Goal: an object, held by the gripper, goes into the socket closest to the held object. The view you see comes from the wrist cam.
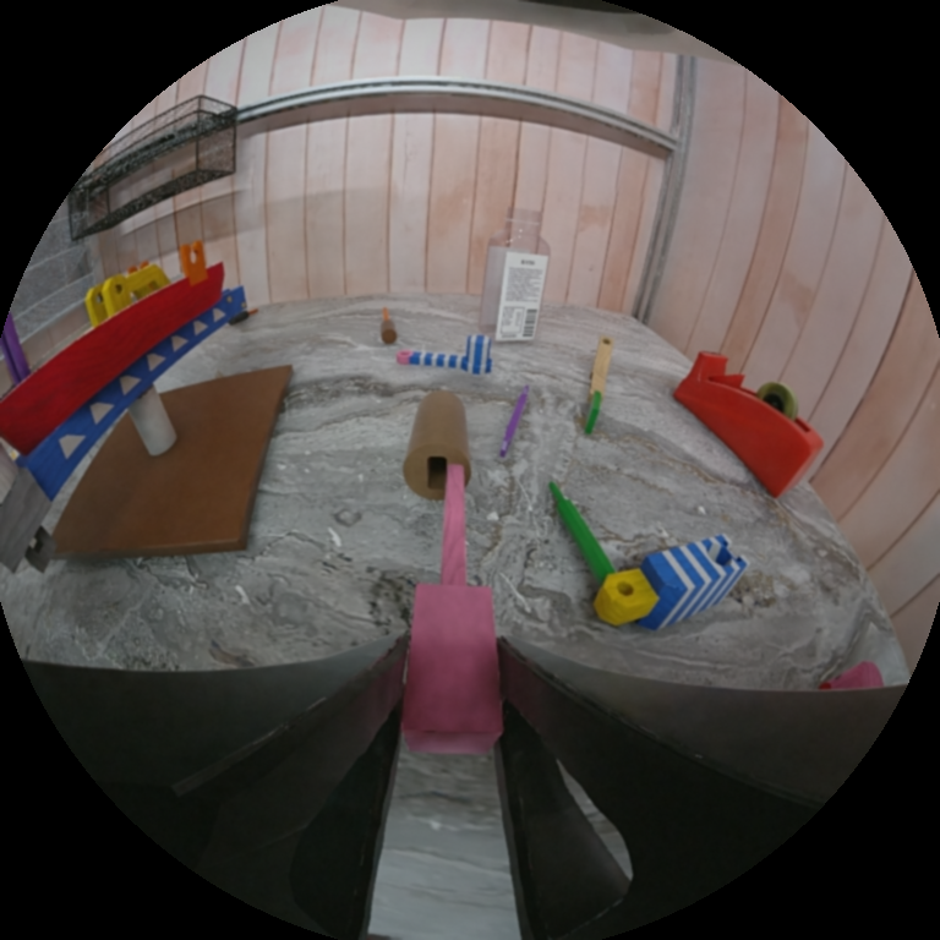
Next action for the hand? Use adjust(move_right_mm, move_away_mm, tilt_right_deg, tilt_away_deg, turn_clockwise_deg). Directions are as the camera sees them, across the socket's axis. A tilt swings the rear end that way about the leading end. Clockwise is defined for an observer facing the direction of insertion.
adjust(-6.7, -0.2, 2, 1, -2)
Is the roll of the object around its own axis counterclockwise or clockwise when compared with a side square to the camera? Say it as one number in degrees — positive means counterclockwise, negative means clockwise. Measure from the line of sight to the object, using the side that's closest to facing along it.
-2
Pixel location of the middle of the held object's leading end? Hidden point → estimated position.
[454, 474]
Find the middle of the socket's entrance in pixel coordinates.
[436, 473]
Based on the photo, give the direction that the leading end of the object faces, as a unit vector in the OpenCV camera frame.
[-0.02, -0.51, 0.86]
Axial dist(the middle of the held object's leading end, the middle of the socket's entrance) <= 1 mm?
Yes
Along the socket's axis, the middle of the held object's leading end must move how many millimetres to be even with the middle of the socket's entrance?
0.3 mm
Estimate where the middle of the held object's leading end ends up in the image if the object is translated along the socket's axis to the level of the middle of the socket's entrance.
[454, 474]
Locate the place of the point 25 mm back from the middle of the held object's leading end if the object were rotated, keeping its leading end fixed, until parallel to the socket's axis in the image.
[455, 518]
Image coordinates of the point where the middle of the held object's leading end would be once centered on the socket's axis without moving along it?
[436, 473]
